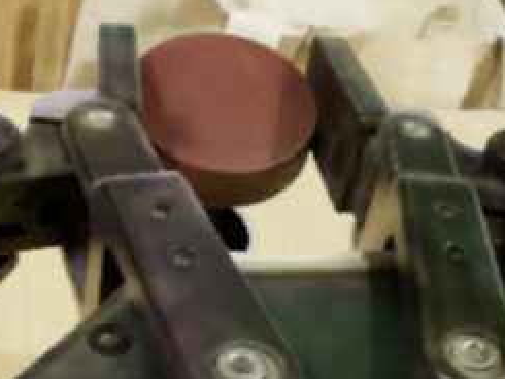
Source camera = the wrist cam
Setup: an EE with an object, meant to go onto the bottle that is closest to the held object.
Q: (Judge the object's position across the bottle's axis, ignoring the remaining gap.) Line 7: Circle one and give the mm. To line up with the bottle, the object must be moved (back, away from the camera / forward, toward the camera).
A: Back, away from the camera, 7.8 mm
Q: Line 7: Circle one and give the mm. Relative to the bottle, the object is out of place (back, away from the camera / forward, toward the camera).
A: Forward, toward the camera, 7.8 mm
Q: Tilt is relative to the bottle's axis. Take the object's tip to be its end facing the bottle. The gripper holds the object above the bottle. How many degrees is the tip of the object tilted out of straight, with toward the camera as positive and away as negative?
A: -14°
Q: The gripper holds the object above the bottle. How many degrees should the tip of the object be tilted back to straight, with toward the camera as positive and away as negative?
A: +14°
